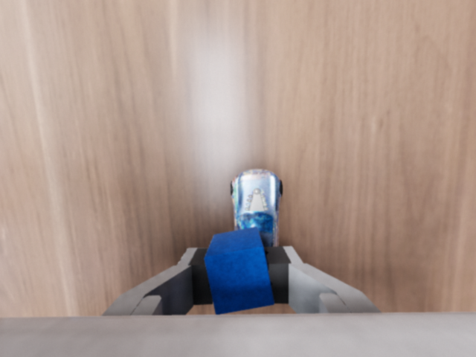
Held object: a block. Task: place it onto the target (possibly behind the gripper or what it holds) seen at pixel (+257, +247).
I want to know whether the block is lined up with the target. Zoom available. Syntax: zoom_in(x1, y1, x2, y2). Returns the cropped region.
zoom_in(180, 200, 300, 320)
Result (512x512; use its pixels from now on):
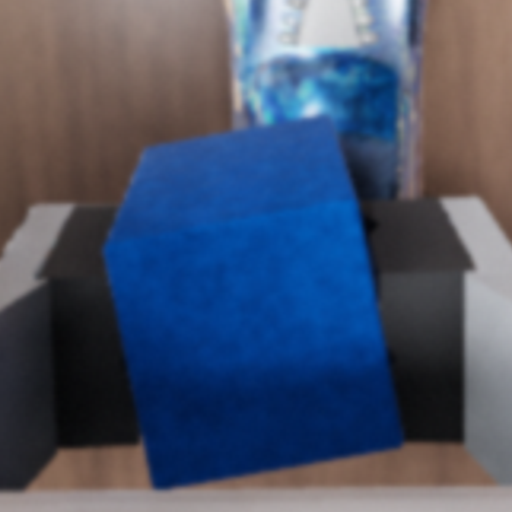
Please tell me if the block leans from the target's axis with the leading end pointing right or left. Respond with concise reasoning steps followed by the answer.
Leading end at [254, 220]
20 mm back along its center line: [254, 317]
If it were straight, that would be at [243, 329]
The difference has a component of 11.2 px right
At about 9.71 px/mm, that's 11.2 / 9.71 = 1.2 mm
Its back end leans asin(1.2 / 20) = 3° that way, so its leading end points left
Final answer: left
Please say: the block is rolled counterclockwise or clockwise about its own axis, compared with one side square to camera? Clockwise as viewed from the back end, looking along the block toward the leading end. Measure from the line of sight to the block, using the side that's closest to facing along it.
counterclockwise
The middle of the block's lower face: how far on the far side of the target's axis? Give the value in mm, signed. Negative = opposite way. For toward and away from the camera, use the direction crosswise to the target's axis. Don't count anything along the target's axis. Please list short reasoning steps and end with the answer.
Leading end at [254, 220], target at [330, 202]
Gap along the axis ≈ 7.9 mm
Pushed straight on, it lands at [257, 189]
Its miss has a component of 10.5 px towards the camera
Scale that way ≈ 6.62 px/mm
Offset = 10.5 / 6.62 = 1.6 mm
Final answer: -1.6
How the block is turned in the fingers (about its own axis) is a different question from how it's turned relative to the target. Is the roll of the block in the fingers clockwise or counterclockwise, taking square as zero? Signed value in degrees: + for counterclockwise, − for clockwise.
10
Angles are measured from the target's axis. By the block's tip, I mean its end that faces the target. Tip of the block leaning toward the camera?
No
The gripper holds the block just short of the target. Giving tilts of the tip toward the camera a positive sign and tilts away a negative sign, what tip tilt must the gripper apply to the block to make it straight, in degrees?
+4°
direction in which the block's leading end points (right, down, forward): [0.01, -0.04, 1.00]
